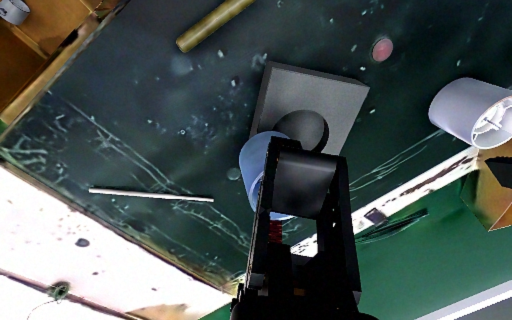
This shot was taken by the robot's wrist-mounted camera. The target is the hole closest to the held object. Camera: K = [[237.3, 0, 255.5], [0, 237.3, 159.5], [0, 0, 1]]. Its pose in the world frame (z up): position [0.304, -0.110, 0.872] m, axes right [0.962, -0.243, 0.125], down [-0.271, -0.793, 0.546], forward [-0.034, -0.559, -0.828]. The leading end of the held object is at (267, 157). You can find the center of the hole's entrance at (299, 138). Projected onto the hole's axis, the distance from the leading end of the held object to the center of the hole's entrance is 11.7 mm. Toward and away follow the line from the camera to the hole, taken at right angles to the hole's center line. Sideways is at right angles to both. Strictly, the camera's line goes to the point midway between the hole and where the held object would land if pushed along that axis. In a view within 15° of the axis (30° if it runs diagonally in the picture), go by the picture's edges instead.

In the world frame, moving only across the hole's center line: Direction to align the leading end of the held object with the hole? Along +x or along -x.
+x

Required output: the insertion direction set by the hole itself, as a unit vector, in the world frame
[0.00, 0.00, -1.00]

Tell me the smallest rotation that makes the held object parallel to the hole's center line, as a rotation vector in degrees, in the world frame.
[2, -5, 0]

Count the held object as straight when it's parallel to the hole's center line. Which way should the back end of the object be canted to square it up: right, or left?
It should be canted left.

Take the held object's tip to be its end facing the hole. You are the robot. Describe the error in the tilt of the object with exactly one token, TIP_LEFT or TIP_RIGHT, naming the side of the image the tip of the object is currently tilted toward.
TIP_LEFT

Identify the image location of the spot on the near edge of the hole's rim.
(289, 112)

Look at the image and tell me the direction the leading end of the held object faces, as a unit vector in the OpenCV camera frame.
[-0.21, -0.49, 0.85]

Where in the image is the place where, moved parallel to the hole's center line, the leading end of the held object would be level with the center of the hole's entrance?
(265, 151)

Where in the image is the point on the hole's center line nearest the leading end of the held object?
(302, 144)
